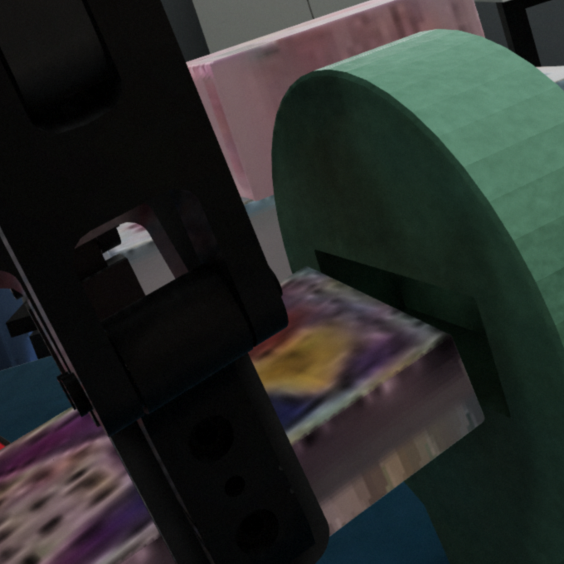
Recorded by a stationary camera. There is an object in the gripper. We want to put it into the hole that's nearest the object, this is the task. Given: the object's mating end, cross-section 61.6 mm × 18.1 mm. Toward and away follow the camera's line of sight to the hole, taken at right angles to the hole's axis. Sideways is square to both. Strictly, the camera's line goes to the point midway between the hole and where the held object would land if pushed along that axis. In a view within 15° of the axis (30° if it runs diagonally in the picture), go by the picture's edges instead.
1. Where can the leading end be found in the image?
(387, 329)
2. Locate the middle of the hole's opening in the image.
(397, 321)
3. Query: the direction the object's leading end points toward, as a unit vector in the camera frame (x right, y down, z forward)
[0.82, -0.45, 0.37]
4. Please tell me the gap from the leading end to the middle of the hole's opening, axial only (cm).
0.4 cm
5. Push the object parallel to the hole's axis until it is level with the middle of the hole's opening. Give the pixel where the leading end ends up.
(403, 321)
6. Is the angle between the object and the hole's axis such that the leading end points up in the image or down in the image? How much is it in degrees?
Up, 5.7°
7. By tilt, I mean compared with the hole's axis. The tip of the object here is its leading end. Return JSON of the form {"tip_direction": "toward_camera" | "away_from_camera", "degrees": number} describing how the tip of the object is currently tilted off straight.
{"tip_direction": "toward_camera", "degrees": 3.0}
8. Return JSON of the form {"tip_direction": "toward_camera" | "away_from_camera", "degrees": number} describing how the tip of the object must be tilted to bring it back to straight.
{"tip_direction": "away_from_camera", "degrees": 3.0}
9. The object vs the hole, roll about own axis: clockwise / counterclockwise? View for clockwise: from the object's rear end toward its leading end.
Clockwise
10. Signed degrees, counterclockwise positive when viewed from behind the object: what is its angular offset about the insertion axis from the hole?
-2.6
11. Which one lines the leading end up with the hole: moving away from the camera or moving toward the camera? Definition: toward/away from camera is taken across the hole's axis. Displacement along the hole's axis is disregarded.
Away
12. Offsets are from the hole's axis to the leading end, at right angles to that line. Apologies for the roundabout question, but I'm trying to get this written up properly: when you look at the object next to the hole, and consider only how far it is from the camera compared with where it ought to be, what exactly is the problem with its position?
It's too close to the camera
